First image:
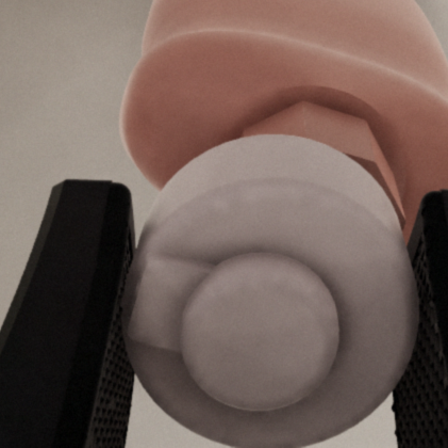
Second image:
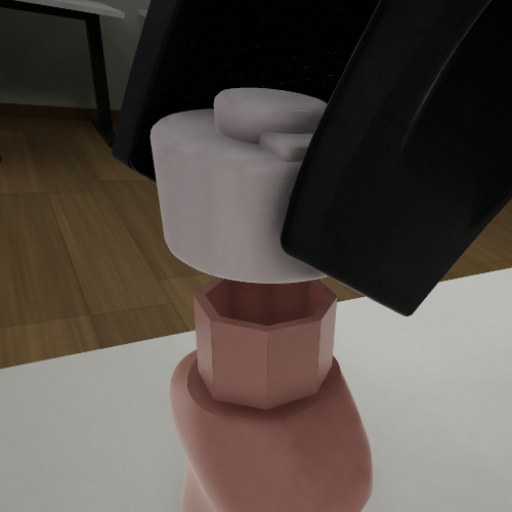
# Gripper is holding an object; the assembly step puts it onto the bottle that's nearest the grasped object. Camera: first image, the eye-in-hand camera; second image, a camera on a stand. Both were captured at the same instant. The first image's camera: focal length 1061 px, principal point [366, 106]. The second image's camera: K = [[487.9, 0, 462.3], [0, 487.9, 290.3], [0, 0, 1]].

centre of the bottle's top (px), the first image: [313, 228]
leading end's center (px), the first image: [273, 255]
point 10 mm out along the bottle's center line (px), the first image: [317, 272]
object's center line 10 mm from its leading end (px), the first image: [272, 301]
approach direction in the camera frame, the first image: [-0.08, -0.32, 0.94]
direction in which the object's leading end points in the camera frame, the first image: [-0.08, -0.27, 0.96]
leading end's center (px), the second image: [275, 240]
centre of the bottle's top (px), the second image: [267, 295]
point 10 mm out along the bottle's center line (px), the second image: [268, 234]
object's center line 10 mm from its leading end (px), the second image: [273, 167]
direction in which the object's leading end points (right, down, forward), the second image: [-0.16, 0.86, 0.48]
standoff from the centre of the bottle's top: 1.1 cm
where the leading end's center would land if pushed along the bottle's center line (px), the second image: [273, 311]
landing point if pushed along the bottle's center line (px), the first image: [273, 208]

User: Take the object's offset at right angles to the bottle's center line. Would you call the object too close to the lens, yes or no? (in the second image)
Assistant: Yes

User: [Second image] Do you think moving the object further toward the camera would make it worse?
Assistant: Yes

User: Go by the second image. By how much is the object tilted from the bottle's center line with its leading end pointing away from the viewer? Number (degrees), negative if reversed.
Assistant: 2

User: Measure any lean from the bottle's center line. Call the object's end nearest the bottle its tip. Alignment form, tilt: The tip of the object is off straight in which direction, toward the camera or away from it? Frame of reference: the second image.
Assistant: The tip is off straight by 2° away from the camera.

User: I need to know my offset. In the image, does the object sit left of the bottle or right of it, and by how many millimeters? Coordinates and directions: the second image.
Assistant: Right of it, 1 mm

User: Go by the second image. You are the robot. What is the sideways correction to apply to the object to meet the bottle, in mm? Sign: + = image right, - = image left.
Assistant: -1 mm

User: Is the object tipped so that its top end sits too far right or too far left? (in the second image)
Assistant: left

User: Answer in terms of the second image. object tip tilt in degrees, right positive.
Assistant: 2
